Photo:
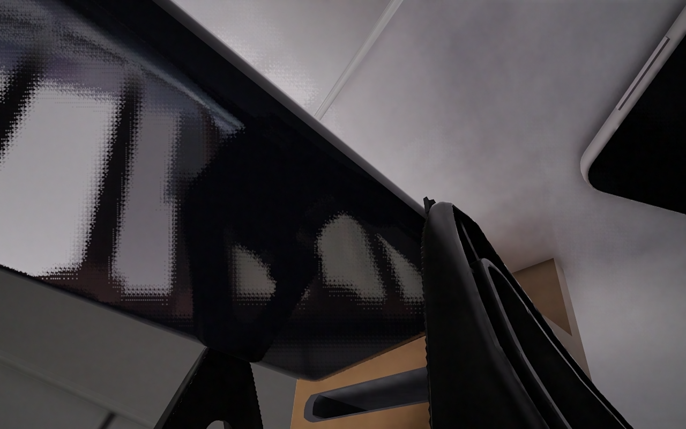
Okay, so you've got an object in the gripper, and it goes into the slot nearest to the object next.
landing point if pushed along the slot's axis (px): (439, 361)
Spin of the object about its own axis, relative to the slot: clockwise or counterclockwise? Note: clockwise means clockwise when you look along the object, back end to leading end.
counterclockwise
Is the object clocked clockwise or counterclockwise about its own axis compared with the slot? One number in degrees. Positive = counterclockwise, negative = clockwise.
6
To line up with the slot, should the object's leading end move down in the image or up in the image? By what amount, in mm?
down, 15.4 mm
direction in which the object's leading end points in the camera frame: [0.72, 0.49, 0.50]
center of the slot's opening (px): (384, 392)
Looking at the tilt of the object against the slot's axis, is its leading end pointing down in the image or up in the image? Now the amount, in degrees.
down, 1°
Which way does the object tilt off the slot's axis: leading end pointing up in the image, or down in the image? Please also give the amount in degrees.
down, 1°
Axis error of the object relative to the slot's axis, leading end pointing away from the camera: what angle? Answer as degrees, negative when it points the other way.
0
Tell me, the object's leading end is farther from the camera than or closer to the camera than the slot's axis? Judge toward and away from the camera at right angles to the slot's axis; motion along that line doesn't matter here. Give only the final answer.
closer
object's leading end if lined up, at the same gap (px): (339, 376)
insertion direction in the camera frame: [0.72, 0.48, 0.50]
